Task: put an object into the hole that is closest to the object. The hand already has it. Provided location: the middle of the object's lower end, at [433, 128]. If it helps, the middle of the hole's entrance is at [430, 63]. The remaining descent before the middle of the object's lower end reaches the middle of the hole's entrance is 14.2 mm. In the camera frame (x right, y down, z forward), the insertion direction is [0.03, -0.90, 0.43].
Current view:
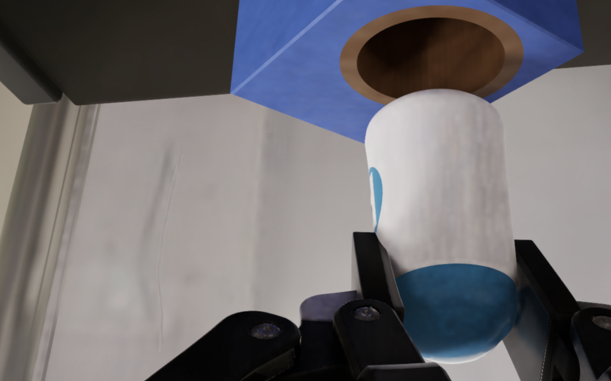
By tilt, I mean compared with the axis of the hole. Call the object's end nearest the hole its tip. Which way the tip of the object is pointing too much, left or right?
It points too much to the left.
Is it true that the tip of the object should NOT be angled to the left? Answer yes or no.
yes
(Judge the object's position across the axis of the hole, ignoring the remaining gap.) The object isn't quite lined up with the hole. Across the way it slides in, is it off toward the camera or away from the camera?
away
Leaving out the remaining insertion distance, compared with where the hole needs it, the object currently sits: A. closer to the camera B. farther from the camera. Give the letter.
B
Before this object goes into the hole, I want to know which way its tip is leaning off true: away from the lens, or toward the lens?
Away from the lens
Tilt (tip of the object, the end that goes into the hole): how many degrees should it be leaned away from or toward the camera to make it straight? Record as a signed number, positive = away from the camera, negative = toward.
-9°
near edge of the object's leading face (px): [430, 84]
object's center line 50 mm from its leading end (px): [450, 312]
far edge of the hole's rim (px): [431, 101]
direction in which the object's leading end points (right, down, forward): [0.01, -0.82, 0.57]
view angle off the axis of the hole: 56 deg
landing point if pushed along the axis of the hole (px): [431, 81]
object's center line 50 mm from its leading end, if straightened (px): [440, 324]
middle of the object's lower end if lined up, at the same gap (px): [431, 112]
